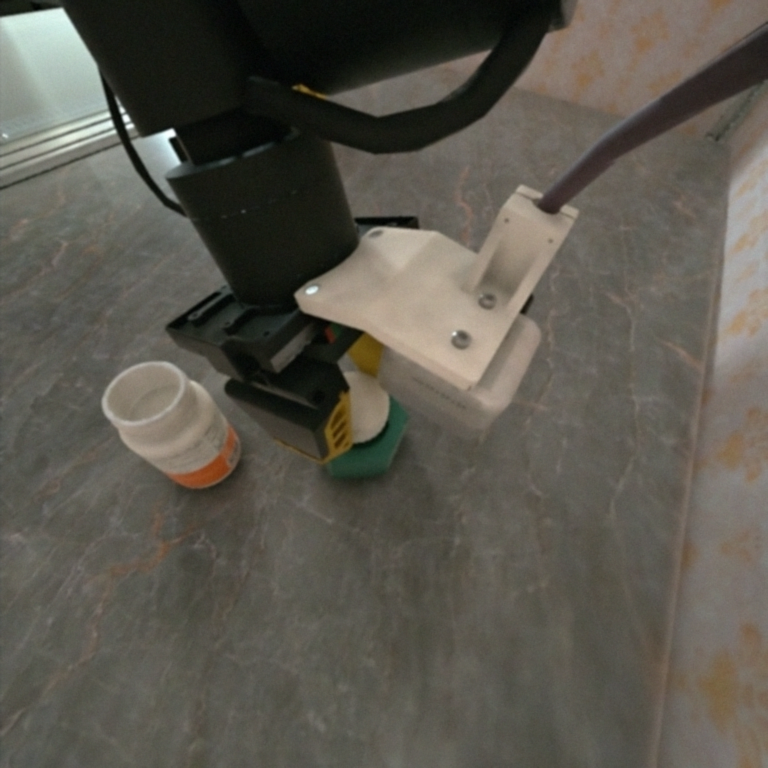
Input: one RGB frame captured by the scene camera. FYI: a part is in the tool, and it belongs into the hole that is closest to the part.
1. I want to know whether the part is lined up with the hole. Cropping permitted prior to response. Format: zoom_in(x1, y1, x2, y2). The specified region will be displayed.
zoom_in(280, 350, 430, 500)
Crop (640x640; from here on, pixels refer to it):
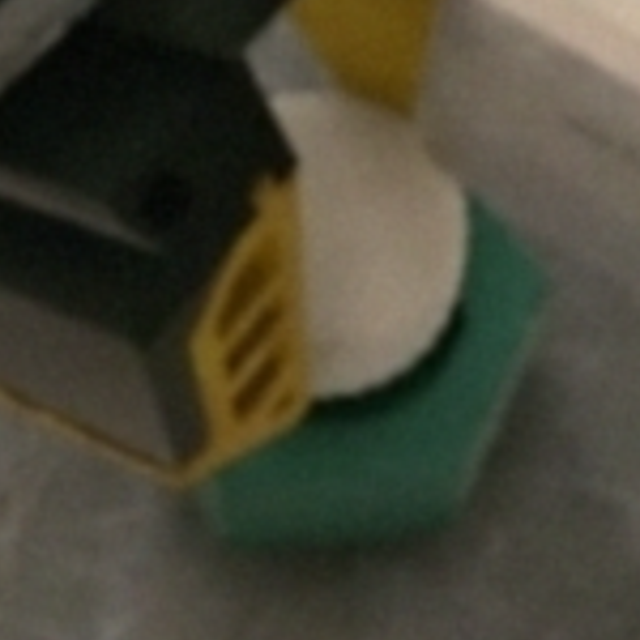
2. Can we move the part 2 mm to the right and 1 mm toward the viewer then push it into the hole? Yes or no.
No. Tilt the part's rear end 2° to the left and 3° away from the viewer, pivoting on its lower end. Then make that move, and guide it straight in.
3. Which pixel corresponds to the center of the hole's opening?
[327, 291]
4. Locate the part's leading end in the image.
[316, 263]
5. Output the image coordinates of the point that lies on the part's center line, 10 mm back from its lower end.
[318, 231]
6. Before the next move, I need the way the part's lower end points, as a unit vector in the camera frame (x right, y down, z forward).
[-0.10, 0.52, 0.85]
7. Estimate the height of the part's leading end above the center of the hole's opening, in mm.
7 mm
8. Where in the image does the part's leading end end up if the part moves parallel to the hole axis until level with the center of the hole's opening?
[316, 285]
